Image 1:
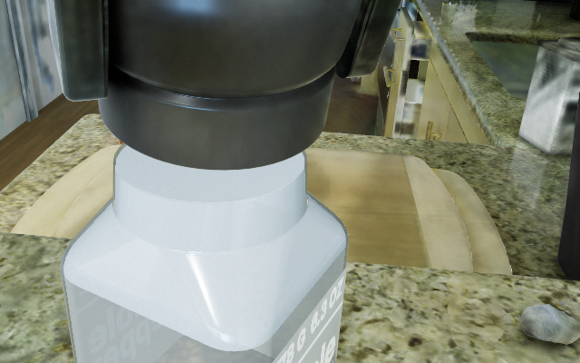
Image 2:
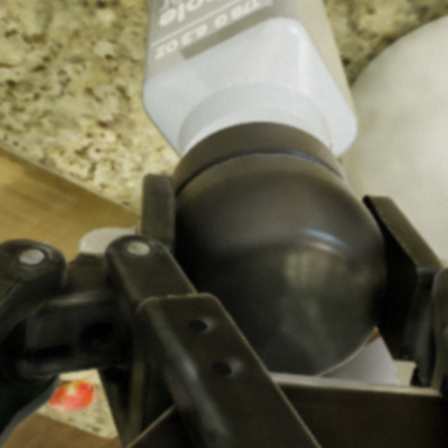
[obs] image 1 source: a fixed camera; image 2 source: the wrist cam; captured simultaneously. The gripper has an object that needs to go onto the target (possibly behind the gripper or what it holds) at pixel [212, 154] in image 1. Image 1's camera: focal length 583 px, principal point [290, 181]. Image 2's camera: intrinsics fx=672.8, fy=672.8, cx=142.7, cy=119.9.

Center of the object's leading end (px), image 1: [215, 106]
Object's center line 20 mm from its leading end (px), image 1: [218, 15]
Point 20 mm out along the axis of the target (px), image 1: [210, 65]
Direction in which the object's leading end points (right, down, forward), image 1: [-0.11, 0.80, 0.60]
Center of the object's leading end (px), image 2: [255, 198]
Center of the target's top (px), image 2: [255, 169]
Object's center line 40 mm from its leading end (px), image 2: [276, 309]
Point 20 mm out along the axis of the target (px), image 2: [261, 223]
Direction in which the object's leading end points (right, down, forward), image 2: [0.04, -0.49, 0.87]
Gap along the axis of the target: 11.1 mm
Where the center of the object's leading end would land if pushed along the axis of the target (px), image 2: [252, 169]
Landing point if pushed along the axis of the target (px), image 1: [216, 153]
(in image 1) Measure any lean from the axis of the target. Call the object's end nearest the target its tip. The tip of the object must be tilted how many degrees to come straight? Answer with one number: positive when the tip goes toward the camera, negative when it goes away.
+9°
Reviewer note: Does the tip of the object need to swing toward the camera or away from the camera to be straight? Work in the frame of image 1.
The tip needs to swing 9° toward the camera.
